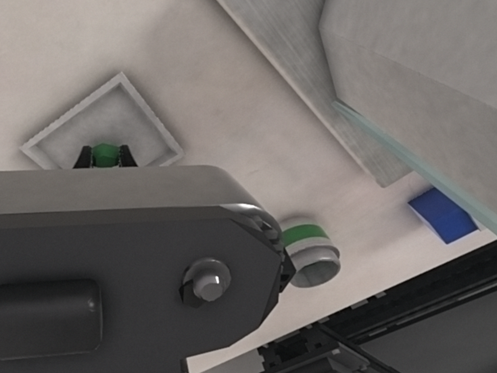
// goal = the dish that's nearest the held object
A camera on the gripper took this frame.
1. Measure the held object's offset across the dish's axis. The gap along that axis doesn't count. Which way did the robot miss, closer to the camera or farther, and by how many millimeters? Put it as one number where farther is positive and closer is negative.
-3.1 mm
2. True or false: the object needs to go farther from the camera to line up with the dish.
True
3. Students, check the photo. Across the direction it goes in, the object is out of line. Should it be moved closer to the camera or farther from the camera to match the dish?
Farther
